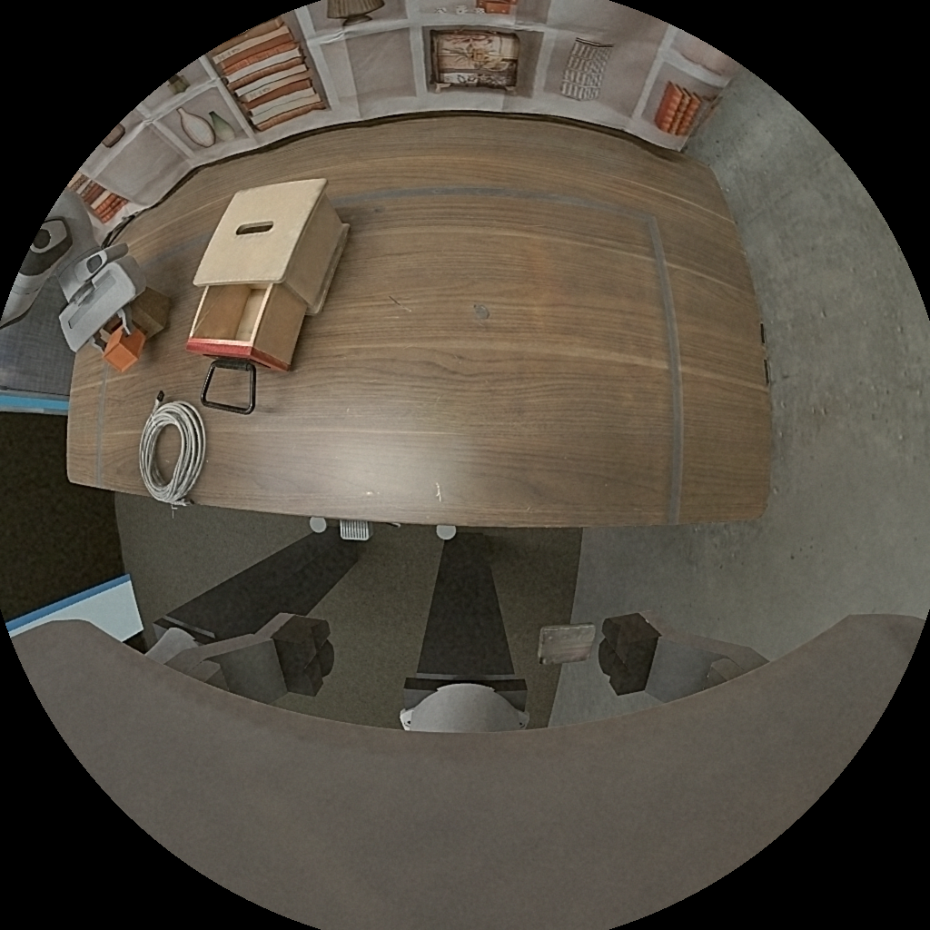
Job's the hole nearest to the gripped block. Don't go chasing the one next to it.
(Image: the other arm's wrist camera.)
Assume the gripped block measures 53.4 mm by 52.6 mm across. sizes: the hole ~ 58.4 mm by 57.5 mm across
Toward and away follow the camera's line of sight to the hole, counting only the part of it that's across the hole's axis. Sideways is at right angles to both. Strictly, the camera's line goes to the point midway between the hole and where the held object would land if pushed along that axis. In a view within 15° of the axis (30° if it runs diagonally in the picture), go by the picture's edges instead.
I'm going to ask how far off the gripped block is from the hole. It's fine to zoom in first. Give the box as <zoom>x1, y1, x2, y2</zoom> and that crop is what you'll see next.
<zoom>80, 290, 180, 390</zoom>
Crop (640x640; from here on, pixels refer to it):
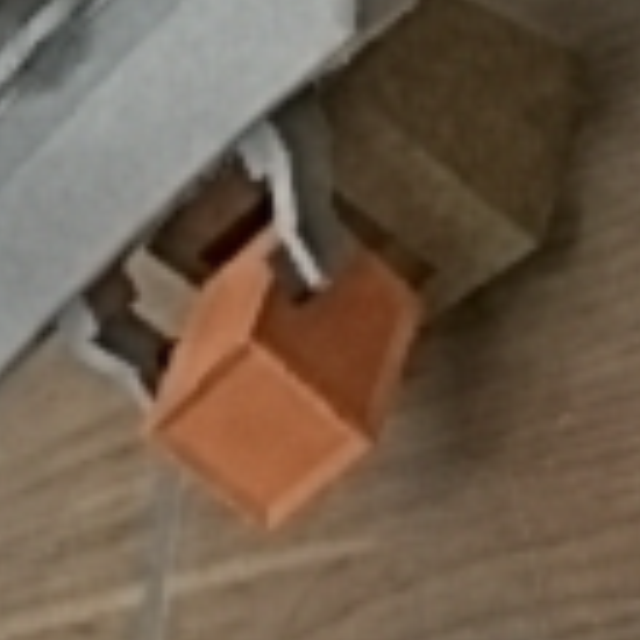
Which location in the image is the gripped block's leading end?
[311, 294]
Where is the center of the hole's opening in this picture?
[315, 262]
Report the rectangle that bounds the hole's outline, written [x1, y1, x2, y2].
[194, 164, 439, 351]
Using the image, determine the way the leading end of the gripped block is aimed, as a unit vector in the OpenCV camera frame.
[-0.31, -0.89, 0.34]
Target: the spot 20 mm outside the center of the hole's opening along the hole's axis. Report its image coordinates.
[294, 320]
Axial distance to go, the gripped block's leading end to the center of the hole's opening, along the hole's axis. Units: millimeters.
10.6 mm
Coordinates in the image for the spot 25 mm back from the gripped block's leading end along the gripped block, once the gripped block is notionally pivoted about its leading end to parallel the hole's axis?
[286, 369]
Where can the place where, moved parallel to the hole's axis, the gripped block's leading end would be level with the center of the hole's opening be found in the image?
[322, 263]
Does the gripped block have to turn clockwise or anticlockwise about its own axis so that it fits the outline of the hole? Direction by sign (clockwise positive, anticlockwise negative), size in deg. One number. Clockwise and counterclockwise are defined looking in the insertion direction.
-1
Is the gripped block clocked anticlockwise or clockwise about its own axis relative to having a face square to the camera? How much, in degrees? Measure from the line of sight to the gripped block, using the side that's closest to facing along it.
24 degrees clockwise
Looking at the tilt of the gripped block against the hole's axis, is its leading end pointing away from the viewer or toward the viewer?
away
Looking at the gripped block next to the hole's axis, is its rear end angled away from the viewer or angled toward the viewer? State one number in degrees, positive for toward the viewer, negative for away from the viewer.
9
